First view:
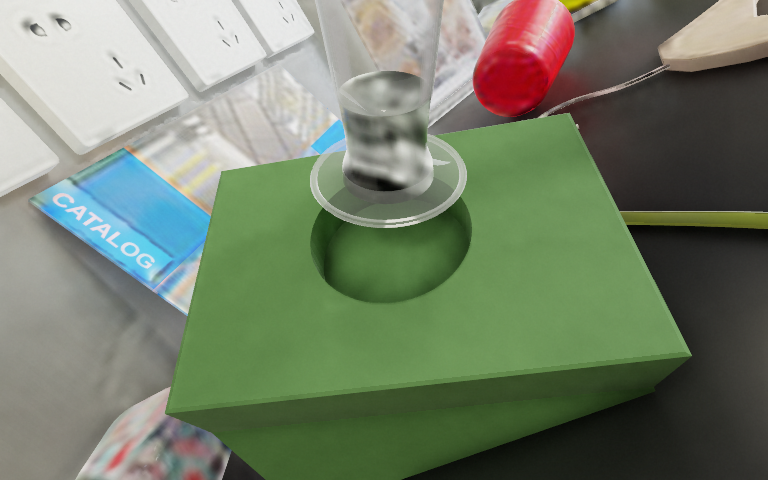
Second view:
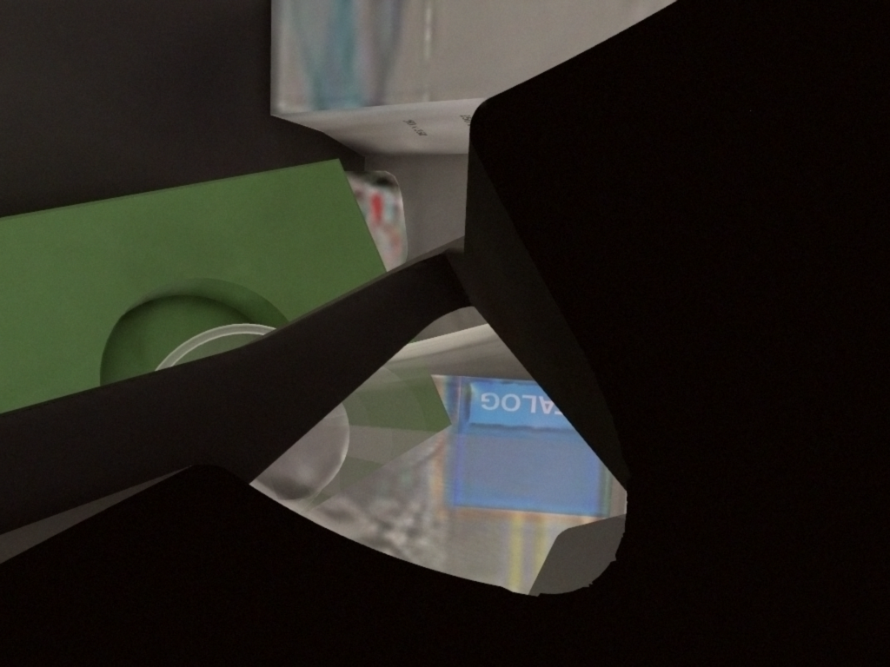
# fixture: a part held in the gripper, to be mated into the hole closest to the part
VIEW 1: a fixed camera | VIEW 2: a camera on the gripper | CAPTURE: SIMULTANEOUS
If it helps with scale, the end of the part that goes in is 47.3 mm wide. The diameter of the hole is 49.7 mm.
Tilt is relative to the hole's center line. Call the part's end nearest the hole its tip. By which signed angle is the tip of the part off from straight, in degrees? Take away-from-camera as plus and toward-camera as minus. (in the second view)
+7°

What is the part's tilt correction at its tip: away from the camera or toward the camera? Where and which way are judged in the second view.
The tip needs 7° toward the camera.

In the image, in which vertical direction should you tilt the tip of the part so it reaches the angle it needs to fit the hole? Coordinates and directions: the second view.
Down

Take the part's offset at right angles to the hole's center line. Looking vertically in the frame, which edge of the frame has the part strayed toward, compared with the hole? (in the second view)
The bottom edge

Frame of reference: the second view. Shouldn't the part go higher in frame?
Yes
